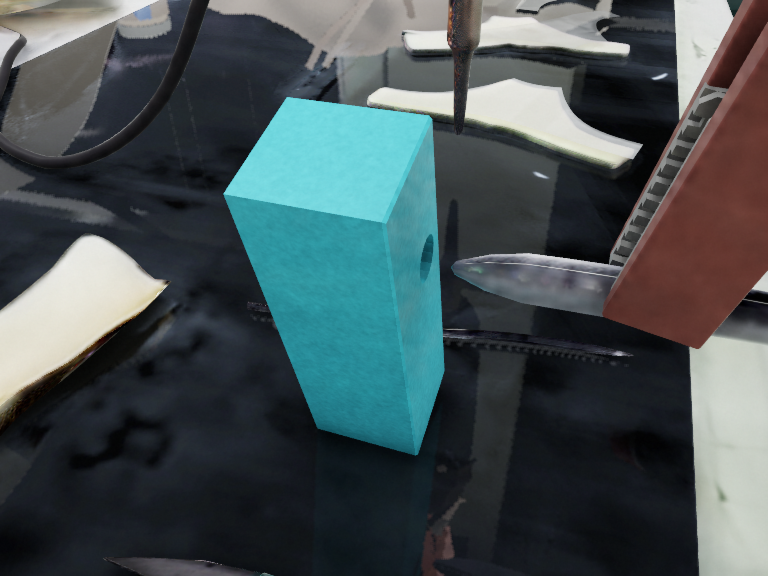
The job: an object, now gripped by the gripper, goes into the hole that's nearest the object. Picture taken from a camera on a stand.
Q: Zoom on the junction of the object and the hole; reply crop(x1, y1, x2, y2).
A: crop(350, 120, 620, 390)
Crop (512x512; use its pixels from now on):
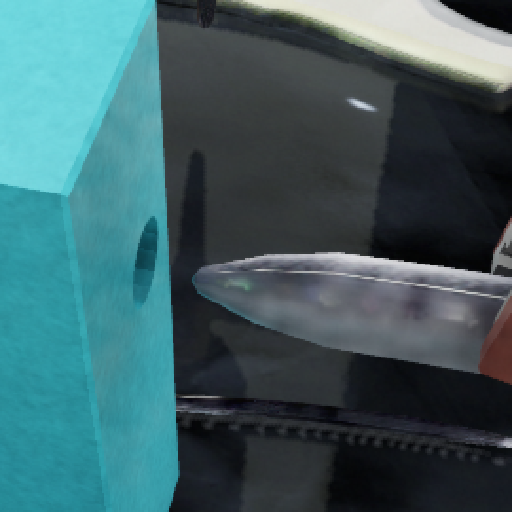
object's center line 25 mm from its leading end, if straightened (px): x=410, y=320
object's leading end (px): x=191, y=278
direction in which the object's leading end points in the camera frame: [-0.95, -0.17, 0.27]
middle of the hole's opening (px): x=145, y=263
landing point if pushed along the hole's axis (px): x=151, y=270
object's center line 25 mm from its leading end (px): x=411, y=315
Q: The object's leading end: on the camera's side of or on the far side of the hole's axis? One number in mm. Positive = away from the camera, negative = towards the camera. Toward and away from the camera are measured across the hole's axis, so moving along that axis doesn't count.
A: +3.7
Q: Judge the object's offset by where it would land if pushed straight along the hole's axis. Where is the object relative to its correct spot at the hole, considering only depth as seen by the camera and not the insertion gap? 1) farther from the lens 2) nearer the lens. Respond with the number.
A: 1
